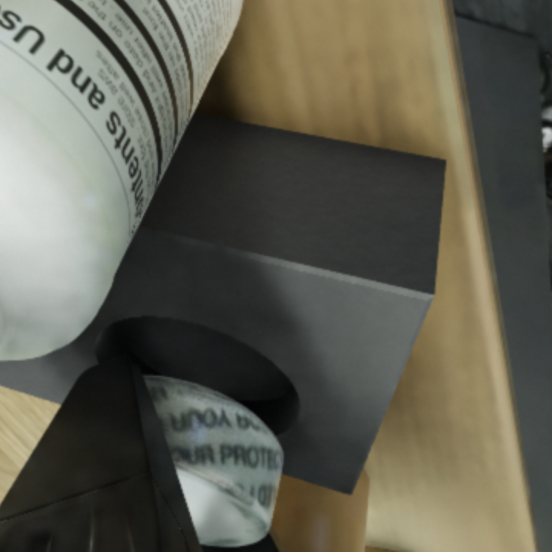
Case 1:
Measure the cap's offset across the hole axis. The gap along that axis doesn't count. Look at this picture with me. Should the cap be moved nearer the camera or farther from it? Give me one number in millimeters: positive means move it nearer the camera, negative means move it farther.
+2.5 mm
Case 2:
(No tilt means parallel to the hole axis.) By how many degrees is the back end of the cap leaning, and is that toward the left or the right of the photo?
2°, toward the right.
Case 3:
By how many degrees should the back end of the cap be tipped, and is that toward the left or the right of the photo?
2°, toward the left.
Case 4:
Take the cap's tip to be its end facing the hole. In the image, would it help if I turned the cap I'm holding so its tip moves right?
Yes
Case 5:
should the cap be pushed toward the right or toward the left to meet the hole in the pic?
toward the left
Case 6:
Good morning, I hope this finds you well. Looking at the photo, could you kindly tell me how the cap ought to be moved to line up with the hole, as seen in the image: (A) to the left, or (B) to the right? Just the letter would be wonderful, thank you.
A
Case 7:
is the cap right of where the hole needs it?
yes
